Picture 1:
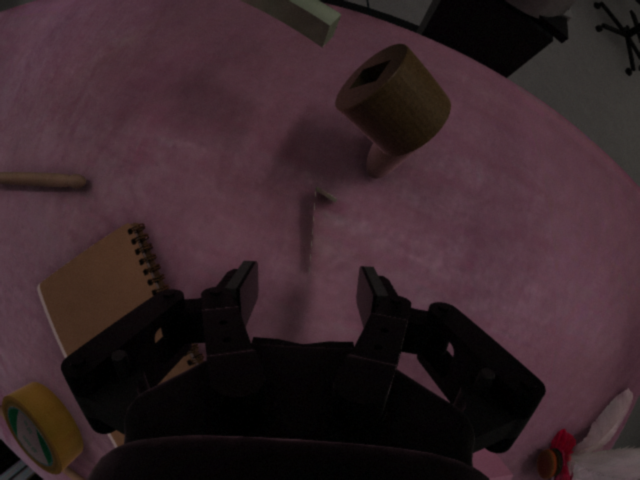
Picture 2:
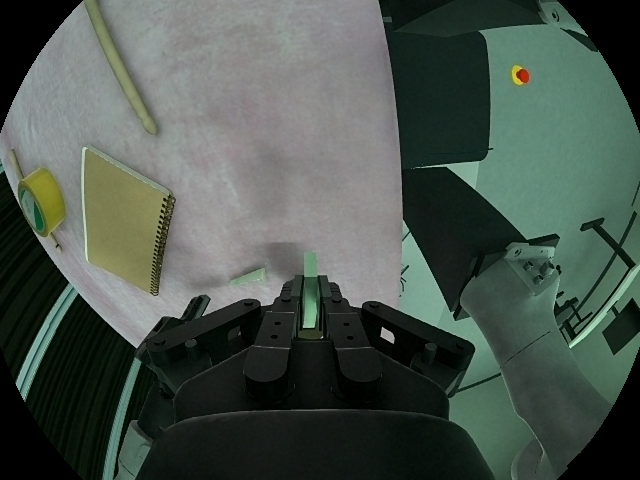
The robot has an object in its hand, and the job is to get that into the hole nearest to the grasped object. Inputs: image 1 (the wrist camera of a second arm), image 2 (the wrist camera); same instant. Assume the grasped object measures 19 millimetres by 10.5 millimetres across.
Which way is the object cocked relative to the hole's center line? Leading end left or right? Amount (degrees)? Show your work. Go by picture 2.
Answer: Leading end at (308, 317)
50 mm back along its center line: (309, 287)
If it were straight, that would be at (307, 312)
The difference has a component of 2.0 px right
At about 1.47 px/mm, that's 2.0 / 1.47 = 1.4 mm
Its rear end leans asin(1.4 / 50) = 2° that way, so its leading end points left
=> left, 2°
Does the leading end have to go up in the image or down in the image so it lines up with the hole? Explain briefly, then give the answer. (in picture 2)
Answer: Leading end at (308, 317), hole at (307, 317)
Gap along the axis ≈ 29.2 mm
Pushed straight in, it lands at (308, 320)
Its miss has a component of 2.6 px down in the image
Scale that way ≈ 0.98 px/mm
Offset = 2.6 / 0.98 = 2.7 mm
=> up
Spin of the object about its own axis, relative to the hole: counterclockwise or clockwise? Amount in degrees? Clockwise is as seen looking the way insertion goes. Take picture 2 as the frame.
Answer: counterclockwise, 1°
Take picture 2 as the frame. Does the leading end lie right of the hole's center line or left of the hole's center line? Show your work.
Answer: Leading end at (308, 317), hole at (307, 317)
Gap along the axis ≈ 29.2 mm
Pushed straight in, it lands at (308, 320)
Its miss has a component of 1.8 px right
Scale that way ≈ 1.0 px/mm
Offset = 1.8 / 1.0 = 1.8 mm
=> right
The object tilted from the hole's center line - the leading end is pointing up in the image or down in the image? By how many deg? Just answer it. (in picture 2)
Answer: down, 21°
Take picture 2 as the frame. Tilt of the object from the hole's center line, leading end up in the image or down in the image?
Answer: down
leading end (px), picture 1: (331, 31)
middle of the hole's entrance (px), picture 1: (369, 74)
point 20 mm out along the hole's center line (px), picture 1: (341, 47)
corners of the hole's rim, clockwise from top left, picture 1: (363, 69), (391, 59), (376, 80), (348, 89)
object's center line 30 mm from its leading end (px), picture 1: (279, 2)
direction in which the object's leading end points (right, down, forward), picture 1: [0.82, 0.55, 0.17]
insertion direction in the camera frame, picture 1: [0.73, 0.46, 0.51]
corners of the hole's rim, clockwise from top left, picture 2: (299, 305), (314, 305), (315, 329), (299, 329)
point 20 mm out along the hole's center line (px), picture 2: (306, 315)
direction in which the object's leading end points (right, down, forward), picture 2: [-0.06, 0.70, 0.71]
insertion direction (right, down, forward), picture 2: [-0.03, 0.40, 0.91]
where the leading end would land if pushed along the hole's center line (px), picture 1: (373, 71)
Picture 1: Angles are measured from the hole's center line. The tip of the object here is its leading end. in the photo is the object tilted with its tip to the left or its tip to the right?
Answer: right
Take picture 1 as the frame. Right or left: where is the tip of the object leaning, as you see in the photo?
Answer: right
